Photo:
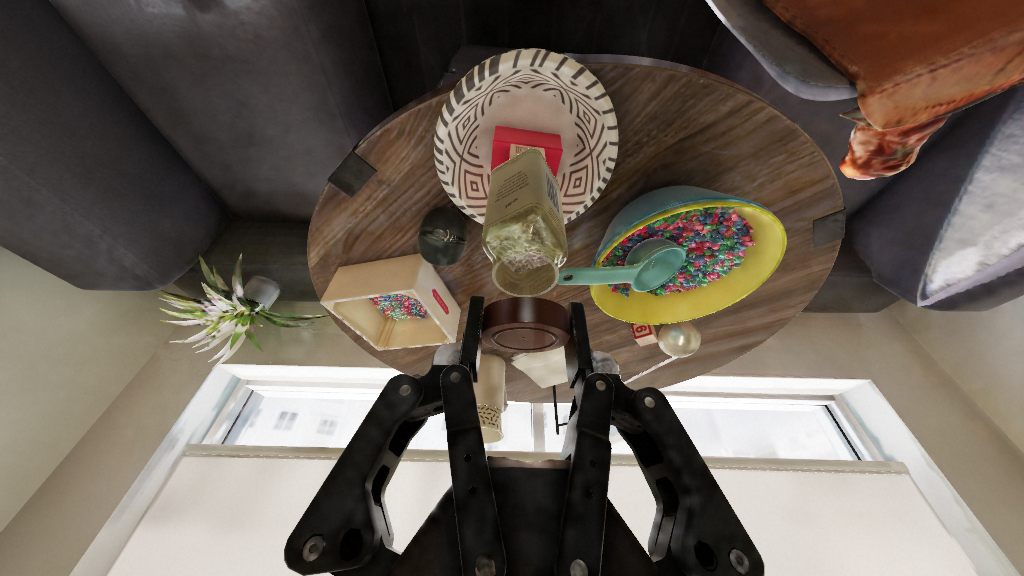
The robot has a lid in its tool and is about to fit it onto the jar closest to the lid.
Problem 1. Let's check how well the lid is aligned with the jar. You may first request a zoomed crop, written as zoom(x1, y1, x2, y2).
zoom(440, 220, 570, 350)
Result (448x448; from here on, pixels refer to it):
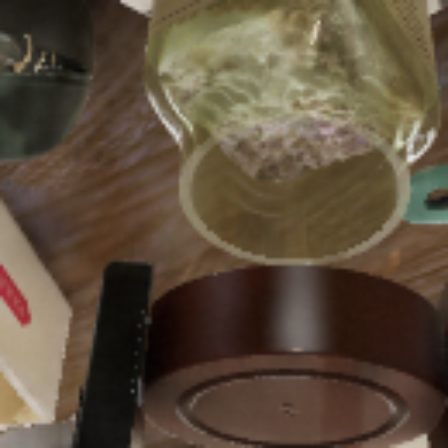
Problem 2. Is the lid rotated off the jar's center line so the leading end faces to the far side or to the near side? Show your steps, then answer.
If it were straight, the lid would be seen about 56° from end-on
It's seen about 67° from end-on
Its tail end leans 67 - 56 = 11° to the far side, so its leading end points to the near side
Answer: near side
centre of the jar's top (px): (294, 195)
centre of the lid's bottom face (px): (292, 333)
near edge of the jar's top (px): (294, 110)
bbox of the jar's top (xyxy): [179, 111, 410, 266]
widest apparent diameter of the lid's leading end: 299 px
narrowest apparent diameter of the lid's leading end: 123 px
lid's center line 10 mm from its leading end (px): (291, 396)
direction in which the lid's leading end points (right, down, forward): [0.03, -0.87, 0.48]
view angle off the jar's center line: 48°
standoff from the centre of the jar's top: 27.6 mm
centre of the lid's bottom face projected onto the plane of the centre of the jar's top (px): (293, 194)
